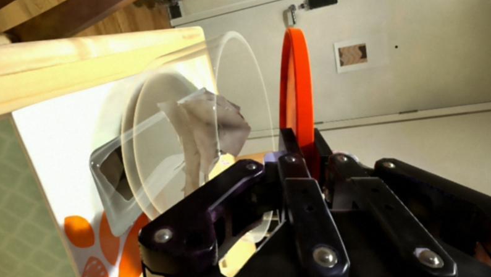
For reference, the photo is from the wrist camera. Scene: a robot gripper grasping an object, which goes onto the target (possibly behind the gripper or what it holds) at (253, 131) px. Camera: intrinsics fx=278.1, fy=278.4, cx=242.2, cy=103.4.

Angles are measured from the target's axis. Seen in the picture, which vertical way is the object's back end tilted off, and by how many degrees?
Down, 7.0°

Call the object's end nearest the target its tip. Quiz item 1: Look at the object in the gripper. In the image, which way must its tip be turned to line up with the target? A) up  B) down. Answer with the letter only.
B

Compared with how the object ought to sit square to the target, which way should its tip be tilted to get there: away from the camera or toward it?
Away from the camera

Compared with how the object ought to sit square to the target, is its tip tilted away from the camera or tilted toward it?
Toward it

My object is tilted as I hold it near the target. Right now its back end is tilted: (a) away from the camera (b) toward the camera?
a

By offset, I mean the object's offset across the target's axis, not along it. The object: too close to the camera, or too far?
Too far

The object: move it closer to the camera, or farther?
Closer

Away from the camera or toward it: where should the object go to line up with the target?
Toward it
